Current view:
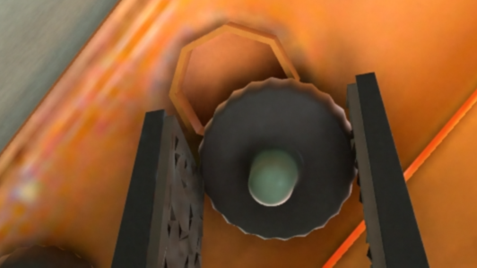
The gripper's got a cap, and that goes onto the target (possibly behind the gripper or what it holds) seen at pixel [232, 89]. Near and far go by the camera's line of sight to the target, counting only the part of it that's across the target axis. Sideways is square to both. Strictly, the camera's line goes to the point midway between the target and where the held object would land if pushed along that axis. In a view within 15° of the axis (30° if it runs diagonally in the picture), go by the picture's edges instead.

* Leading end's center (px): (280, 152)
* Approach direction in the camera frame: [0.05, -0.10, 0.99]
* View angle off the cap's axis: 17.2°
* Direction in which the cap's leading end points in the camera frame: [0.03, -0.10, 0.99]
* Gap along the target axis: 3.1 mm
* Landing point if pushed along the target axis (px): (281, 148)
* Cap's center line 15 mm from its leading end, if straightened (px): (273, 173)
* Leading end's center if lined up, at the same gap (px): (230, 92)

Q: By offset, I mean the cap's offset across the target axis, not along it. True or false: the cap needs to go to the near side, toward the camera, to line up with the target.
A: True

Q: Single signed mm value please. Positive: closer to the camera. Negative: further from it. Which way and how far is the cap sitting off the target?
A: -7.2

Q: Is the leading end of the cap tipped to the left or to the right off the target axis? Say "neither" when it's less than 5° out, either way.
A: neither

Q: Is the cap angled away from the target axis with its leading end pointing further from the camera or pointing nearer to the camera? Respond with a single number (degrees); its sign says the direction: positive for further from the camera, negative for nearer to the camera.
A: 0.8
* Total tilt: 0.9°
